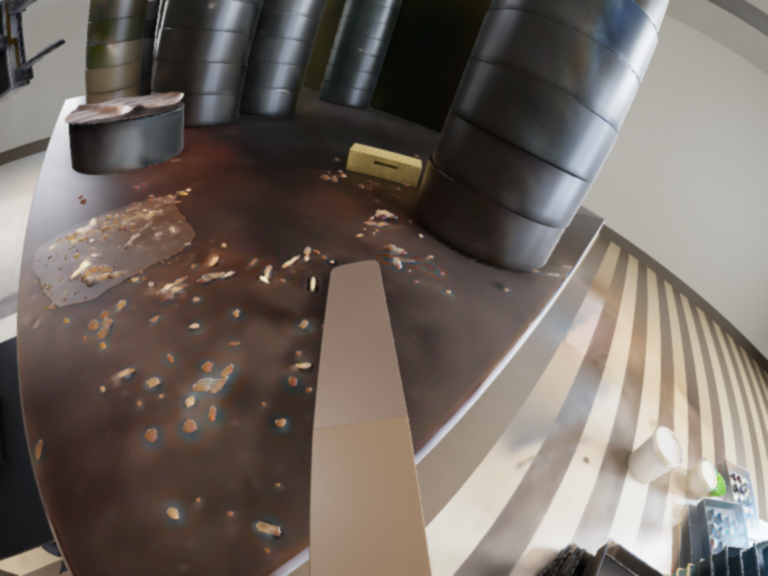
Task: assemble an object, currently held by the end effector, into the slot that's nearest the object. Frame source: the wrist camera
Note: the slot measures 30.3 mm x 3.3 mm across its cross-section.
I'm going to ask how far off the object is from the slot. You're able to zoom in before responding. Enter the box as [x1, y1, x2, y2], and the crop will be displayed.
[160, 90, 550, 480]
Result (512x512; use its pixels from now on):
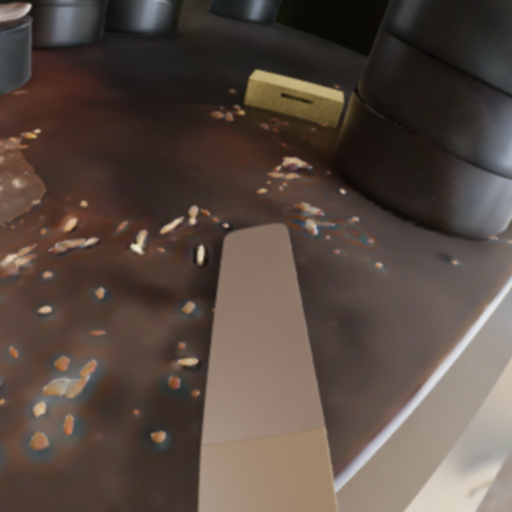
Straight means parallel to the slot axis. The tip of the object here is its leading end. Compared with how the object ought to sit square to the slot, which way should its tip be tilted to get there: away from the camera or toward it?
Toward it
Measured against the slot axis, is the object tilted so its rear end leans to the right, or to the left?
Right
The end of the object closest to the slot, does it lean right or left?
It leans left.
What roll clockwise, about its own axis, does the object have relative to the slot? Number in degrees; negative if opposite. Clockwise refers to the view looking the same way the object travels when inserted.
-23
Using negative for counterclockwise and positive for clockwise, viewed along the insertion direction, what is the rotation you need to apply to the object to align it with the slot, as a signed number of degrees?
+23°
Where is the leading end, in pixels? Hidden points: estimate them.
(255, 227)
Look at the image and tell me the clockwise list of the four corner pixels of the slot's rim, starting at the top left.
(281, 93), (314, 101), (313, 104), (280, 96)
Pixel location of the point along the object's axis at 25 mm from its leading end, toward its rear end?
(256, 254)
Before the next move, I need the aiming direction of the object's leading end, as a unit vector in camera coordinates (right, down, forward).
[-0.09, -0.49, 0.87]
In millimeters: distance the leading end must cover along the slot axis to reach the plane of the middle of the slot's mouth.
Unclear at this size: probably 210 to 252 mm. A closer look would settle it.
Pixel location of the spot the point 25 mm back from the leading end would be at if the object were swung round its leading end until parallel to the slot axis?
(246, 260)
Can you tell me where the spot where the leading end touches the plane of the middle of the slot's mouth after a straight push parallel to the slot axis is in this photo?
(295, 95)
